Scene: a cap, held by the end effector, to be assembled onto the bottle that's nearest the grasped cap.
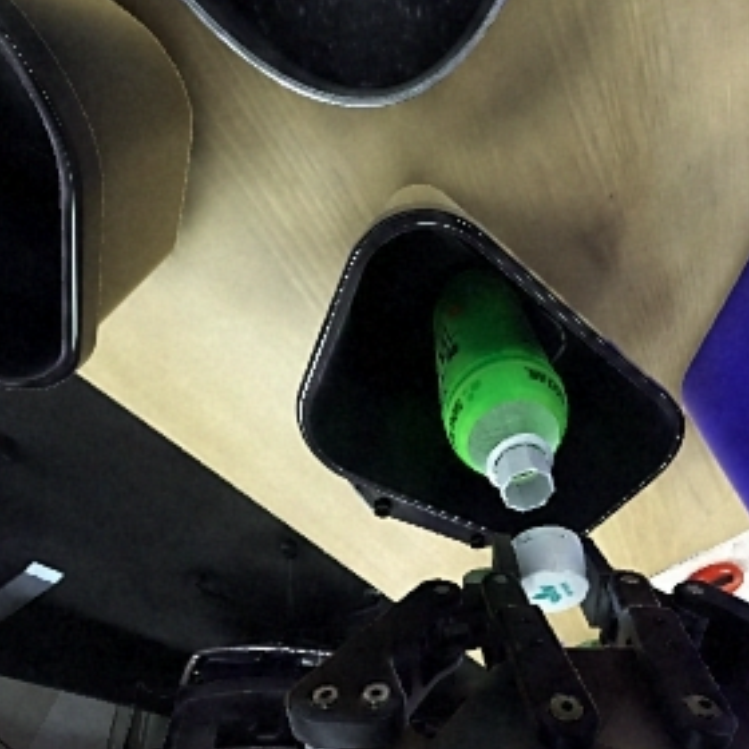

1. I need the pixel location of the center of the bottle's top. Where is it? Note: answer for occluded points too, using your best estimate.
[527, 490]
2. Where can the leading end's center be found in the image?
[543, 550]
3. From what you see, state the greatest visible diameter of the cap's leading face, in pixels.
75 px
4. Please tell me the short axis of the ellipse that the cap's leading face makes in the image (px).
45 px
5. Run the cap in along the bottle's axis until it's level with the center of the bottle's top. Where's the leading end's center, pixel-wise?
[528, 499]
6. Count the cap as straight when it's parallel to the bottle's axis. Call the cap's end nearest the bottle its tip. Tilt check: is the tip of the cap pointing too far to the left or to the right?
right
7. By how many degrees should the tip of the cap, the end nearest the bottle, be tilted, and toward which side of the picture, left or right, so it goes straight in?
6° to the left
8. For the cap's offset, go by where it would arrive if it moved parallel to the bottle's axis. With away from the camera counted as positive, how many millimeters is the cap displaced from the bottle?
5.2 mm
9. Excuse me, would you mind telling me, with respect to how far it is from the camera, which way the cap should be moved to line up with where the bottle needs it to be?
Nearer the camera
